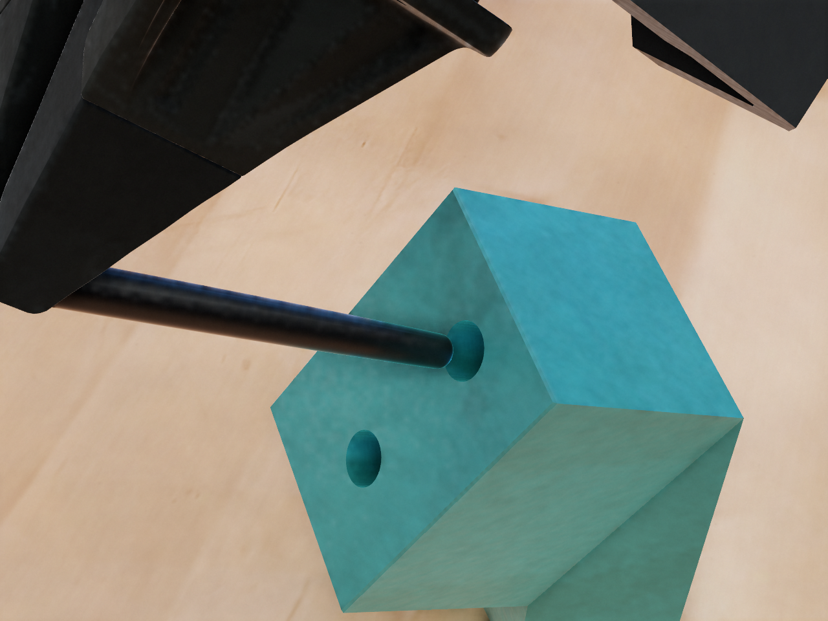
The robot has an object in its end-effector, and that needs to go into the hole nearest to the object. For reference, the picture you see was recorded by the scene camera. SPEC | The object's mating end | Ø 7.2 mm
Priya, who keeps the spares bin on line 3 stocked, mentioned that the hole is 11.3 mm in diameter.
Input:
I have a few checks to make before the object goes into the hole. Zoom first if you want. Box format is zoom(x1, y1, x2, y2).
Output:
zoom(330, 230, 570, 470)
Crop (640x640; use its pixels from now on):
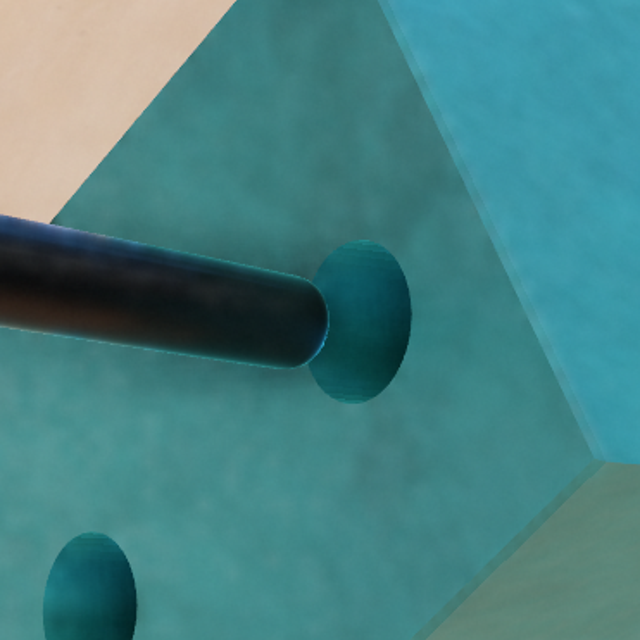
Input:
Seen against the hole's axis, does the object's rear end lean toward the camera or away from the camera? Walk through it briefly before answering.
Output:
If it were straight, the object would be seen about 50° from end-on
It's seen about 48° from end-on
Its rear end leans 50 - 48 = 2° toward the camera, so its leading end points away from the camera
Final answer: Toward
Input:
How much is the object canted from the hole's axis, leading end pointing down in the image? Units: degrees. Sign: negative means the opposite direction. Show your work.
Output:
Leading end at (307,325)
20 mm back along its center line: (85,286)
If it were straight, that would be at (77,302)
The difference has a component of 16.6 px up in the image
At about 15.22 px/mm, that's 16.6 / 15.22 = 1.1 mm
Its rear end leans asin(1.1 / 20) = 3° that way, so its leading end points down in the image
Final answer: 3
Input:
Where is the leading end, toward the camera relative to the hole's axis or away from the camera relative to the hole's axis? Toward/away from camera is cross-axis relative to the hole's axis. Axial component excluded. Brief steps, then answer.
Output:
Leading end at (307,325), hole at (356,321)
Gap along the axis ≈ 2.0 mm
Pushed straight in, it lands at (329,328)
Its miss has a component of 26.1 px away from the camera
Scale that way ≈ 9.51 px/mm
Offset = 26.1 / 9.51 = 2.7 mm
Final answer: Away
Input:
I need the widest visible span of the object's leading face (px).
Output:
93 px
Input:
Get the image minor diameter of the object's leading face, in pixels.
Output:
62 px
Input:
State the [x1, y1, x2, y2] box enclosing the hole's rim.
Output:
[302, 239, 411, 404]
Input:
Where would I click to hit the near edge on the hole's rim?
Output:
(411,327)
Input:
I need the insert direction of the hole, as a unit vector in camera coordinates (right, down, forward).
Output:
[0.77, 0.09, 0.63]
